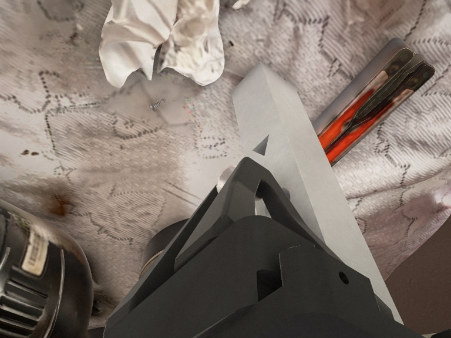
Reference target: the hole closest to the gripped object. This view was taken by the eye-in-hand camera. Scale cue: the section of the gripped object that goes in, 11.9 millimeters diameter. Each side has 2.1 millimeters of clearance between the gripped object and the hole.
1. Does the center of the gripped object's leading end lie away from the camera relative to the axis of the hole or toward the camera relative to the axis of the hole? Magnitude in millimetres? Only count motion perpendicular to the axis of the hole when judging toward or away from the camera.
1.5 mm toward

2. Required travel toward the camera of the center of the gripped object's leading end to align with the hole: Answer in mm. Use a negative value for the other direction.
-1.5

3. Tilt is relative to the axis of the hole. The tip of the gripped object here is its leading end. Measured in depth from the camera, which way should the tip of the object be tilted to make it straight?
Toward the camera

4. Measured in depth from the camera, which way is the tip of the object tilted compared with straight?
Away from the camera

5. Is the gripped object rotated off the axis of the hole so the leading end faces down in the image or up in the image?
up

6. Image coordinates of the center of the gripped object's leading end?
(259, 194)

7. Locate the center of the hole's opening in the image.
(277, 203)

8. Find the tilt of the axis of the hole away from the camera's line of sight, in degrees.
53

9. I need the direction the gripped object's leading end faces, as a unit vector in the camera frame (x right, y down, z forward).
[0.73, 0.30, 0.61]

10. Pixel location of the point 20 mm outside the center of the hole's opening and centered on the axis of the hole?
(244, 185)

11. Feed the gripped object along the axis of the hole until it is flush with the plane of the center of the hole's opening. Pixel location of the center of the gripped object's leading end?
(278, 205)
